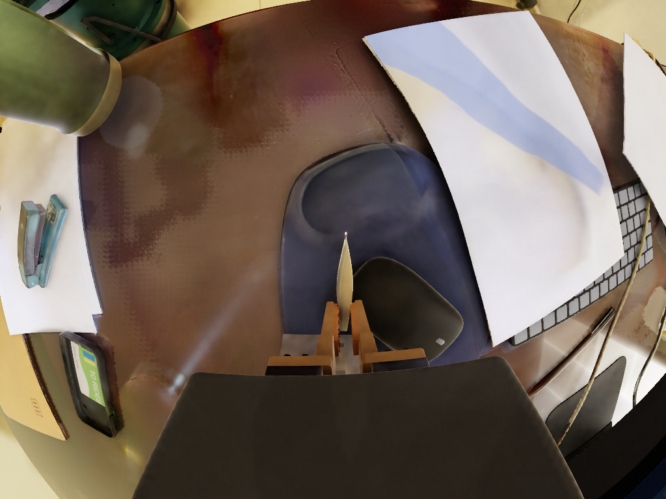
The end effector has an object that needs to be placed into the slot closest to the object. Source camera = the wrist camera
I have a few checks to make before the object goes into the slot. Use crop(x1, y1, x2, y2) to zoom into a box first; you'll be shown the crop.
crop(290, 280, 390, 380)
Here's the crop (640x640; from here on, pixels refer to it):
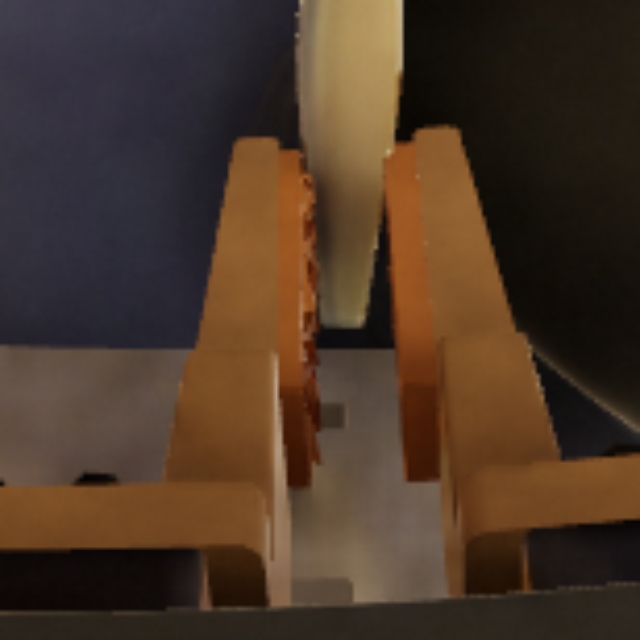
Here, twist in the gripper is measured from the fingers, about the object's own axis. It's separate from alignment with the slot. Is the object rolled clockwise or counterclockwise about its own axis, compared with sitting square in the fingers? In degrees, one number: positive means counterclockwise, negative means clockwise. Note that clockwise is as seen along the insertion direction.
-1
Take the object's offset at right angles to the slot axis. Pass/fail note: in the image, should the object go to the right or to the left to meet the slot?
To the left
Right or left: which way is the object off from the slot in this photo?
It's off to the right.
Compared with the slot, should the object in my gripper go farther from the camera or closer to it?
It should go closer to the camera.
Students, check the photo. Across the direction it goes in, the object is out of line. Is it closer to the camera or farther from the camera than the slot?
Farther
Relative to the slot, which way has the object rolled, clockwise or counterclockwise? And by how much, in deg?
1° clockwise
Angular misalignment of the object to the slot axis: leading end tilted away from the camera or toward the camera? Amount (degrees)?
8° toward
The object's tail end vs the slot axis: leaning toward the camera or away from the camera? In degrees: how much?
8° away
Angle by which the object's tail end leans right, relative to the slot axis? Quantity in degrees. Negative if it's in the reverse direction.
0
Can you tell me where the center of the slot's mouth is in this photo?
(308, 416)
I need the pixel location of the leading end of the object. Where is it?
(342, 321)
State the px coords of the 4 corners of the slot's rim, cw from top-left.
(267, 404), (348, 404), (349, 428), (267, 429)
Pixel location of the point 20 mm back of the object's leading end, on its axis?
(346, 169)
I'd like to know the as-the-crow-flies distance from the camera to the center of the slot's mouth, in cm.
20.2 cm
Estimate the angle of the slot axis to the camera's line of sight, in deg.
36
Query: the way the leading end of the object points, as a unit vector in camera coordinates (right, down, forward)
[0.00, 0.89, 0.45]
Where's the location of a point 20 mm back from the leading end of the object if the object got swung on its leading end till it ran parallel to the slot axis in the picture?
(345, 188)
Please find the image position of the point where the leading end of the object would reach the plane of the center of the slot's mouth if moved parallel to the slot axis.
(340, 401)
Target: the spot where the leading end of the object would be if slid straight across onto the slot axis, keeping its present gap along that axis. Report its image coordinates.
(308, 337)
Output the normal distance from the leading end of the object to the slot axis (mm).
4.0
